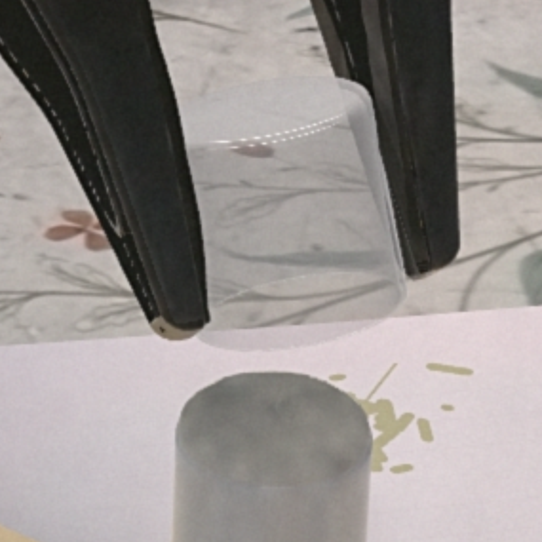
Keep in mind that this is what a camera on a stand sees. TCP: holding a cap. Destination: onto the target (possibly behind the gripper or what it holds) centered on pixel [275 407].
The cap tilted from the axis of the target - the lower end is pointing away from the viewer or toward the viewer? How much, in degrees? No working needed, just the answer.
12.6° toward
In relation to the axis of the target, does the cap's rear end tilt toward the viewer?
No
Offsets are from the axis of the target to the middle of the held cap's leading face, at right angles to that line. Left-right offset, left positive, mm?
-2.4 mm
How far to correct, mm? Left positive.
2.4 mm
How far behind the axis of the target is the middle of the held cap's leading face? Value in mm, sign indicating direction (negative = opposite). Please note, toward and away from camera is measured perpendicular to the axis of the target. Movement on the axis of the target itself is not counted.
9.1
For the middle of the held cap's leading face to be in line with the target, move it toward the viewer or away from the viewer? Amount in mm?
9.1 mm toward
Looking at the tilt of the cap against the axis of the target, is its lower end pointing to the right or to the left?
Right
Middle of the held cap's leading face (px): [300, 311]
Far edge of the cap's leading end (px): [307, 275]
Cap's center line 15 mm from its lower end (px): [278, 191]
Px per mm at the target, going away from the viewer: 4.7
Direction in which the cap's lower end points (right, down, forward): [0.15, 0.91, 0.40]
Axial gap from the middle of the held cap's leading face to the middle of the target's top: 7.9 mm
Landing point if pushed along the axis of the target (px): [297, 366]
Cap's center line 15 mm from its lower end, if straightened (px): [305, 202]
